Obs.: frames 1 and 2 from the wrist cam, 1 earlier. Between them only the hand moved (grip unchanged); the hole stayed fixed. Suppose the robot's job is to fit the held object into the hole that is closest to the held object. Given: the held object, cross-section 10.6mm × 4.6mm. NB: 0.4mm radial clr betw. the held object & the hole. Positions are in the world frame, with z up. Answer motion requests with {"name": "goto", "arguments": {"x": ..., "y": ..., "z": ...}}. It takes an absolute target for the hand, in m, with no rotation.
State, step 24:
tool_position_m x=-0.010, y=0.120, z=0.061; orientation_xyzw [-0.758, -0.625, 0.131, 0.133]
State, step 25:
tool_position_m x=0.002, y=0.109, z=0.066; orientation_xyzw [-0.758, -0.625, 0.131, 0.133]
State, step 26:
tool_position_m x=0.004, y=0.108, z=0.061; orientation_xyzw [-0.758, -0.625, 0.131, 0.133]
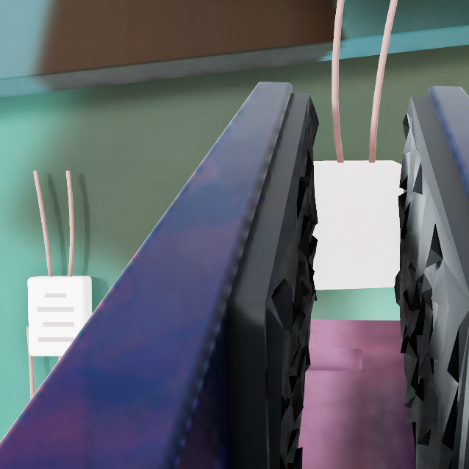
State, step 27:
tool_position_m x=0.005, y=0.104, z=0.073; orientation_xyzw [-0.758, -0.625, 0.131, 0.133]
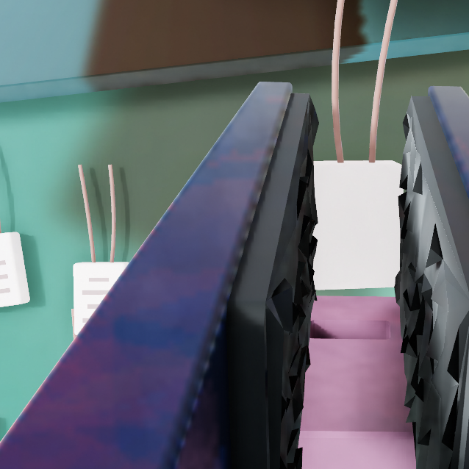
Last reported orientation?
[-0.758, -0.625, 0.131, 0.133]

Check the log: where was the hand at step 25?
x=0.002, y=0.109, z=0.066
